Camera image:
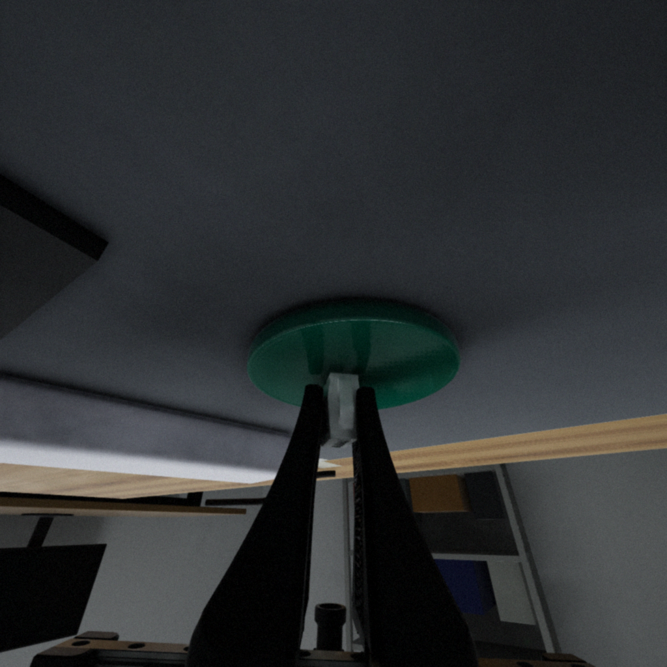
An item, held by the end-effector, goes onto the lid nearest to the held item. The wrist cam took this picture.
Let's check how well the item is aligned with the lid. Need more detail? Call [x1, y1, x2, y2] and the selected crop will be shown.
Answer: [230, 120, 610, 500]
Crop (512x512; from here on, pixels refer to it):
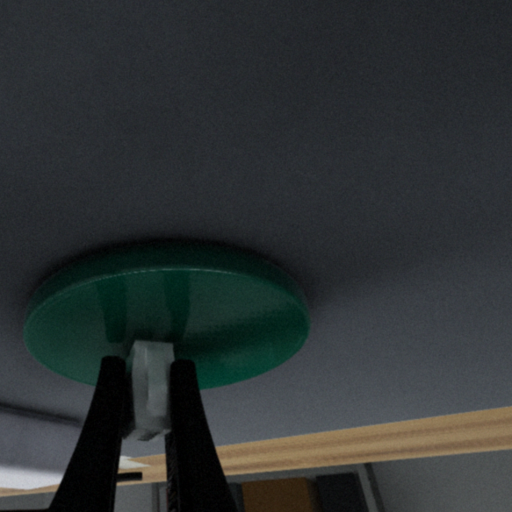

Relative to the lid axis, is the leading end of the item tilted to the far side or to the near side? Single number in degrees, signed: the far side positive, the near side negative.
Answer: -5

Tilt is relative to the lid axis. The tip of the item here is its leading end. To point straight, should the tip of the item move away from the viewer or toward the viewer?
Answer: away

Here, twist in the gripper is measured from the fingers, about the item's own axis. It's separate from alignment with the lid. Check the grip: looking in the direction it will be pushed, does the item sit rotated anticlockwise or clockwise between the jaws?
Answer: It sits rotated clockwise between the jaws.

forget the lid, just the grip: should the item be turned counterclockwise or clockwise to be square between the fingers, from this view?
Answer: counterclockwise

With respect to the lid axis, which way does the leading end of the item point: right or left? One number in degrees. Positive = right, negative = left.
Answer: 0
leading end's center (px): [146, 354]
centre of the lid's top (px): [165, 348]
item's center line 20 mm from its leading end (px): [148, 420]
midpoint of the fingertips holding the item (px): [146, 374]
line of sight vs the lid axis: 66°
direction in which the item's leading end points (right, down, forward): [-0.01, -0.88, 0.48]
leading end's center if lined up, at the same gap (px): [165, 352]
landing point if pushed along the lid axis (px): [146, 349]
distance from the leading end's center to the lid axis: 6 mm
